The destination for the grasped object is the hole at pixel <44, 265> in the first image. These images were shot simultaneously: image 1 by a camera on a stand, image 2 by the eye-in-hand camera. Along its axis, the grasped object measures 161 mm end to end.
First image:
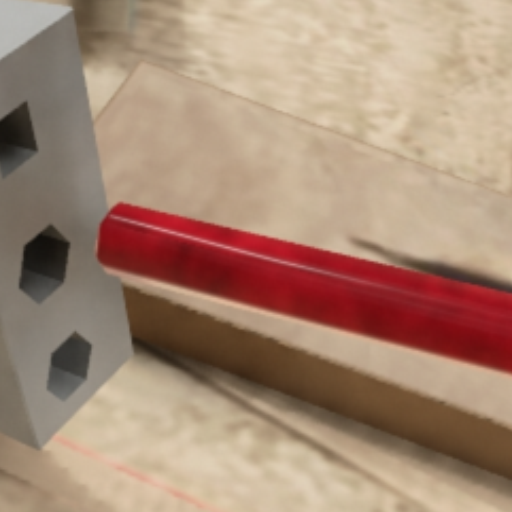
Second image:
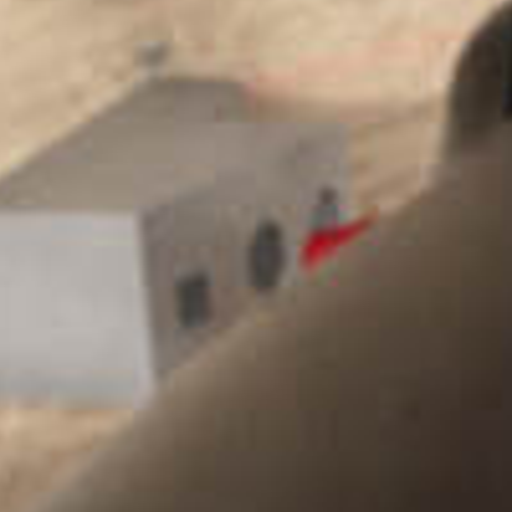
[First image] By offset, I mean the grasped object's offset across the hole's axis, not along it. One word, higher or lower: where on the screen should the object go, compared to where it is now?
lower
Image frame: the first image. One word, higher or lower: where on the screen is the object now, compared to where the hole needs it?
higher
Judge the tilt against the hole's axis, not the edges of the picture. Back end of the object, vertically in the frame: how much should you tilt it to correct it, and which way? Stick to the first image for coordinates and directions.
3°, down
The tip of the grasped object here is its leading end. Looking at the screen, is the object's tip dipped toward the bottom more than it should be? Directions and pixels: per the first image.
Yes
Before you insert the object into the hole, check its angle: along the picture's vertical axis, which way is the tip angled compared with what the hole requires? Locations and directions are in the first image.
Down
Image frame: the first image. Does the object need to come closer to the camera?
No.
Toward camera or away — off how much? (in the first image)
4.4 mm toward the camera.
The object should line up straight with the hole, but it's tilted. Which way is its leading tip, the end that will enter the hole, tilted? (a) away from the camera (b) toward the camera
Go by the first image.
b
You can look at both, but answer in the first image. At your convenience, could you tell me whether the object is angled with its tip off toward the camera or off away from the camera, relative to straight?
Toward
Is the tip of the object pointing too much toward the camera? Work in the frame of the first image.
Yes
